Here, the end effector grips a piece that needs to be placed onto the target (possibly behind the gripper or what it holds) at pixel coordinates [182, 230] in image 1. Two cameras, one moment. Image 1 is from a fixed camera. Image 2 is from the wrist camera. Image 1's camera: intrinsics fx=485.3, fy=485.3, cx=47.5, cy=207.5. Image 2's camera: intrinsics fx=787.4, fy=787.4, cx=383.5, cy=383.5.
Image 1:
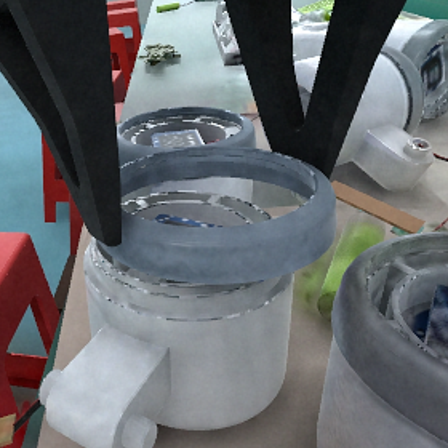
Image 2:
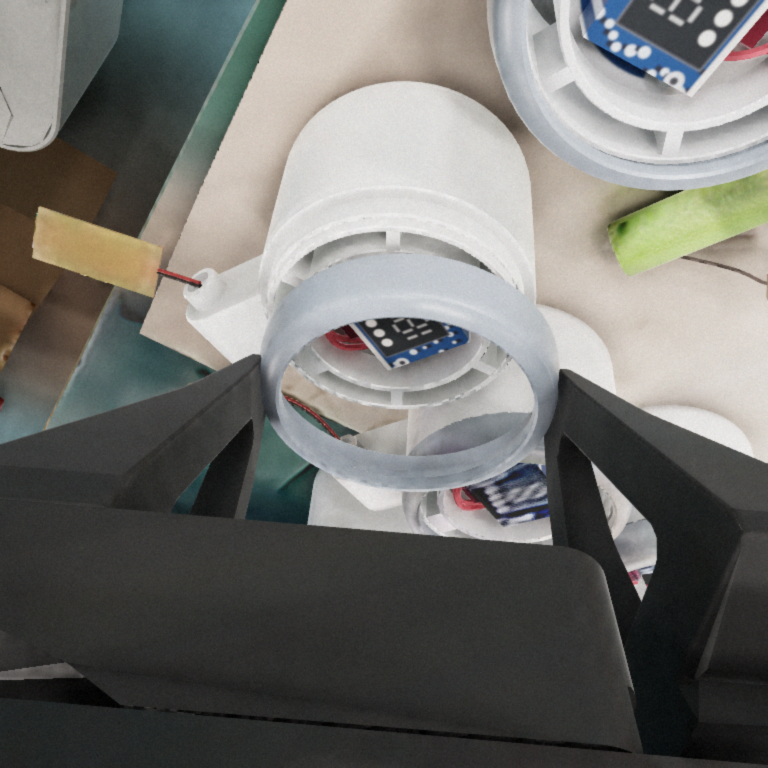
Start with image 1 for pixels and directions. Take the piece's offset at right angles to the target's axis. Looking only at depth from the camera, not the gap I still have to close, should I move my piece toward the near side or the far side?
Toward the far side.

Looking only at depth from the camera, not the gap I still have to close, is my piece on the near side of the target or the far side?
It's on the near side.

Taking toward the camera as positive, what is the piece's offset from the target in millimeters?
3.0 mm

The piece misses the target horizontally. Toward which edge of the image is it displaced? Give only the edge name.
right

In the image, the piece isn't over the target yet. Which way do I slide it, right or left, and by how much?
Left, 6.4 mm
